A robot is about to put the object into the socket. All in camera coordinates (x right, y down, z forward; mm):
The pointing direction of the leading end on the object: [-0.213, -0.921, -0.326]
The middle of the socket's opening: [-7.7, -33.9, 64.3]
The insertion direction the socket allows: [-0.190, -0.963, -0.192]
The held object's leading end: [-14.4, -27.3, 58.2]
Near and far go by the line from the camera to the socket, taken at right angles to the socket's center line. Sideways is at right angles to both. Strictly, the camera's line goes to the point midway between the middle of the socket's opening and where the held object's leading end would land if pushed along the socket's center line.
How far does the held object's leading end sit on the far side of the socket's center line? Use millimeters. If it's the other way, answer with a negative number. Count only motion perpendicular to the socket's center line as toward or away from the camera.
-6.4
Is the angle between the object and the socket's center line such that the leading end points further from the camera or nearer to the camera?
Nearer
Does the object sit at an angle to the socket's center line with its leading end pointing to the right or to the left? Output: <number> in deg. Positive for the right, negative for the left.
-2
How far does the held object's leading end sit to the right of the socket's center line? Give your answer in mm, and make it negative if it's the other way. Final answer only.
-8.3
